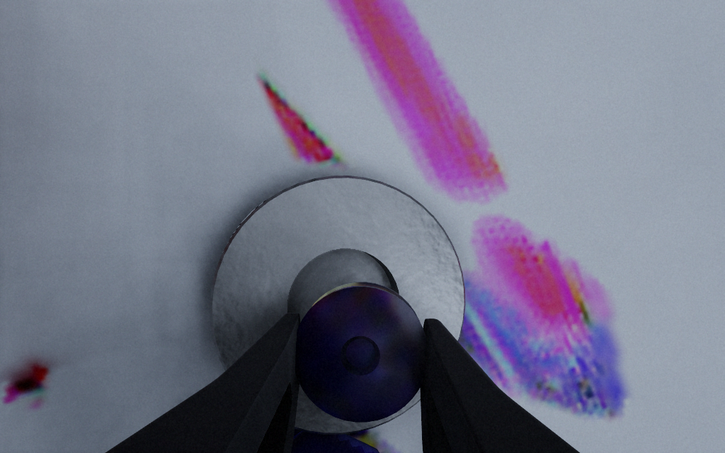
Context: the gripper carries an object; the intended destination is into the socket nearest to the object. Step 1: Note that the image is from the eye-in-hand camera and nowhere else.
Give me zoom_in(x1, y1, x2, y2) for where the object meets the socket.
zoom_in(220, 153, 520, 453)
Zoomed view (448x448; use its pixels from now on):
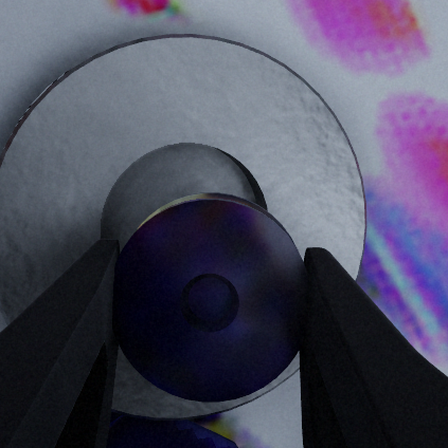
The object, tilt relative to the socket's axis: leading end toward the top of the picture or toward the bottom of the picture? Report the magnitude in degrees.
1° down
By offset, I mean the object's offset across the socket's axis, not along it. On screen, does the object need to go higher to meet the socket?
Yes
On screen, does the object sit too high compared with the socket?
No
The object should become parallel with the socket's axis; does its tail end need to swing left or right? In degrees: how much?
14° right
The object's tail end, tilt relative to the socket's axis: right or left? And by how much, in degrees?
14° left
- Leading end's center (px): (211, 284)
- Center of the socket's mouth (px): (186, 228)
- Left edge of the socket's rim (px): (99, 231)
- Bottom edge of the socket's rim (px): (186, 313)
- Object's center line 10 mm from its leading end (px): (209, 300)
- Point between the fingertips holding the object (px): (211, 276)
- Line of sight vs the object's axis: 13°
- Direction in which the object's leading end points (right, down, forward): [0.02, 0.00, 1.00]
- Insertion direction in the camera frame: [-0.22, -0.02, 0.98]
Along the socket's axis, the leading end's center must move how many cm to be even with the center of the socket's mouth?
Hard to tell from nearly end-on: about 0.8 to 2.2 cm. A side view would help.
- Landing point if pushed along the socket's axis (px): (194, 265)
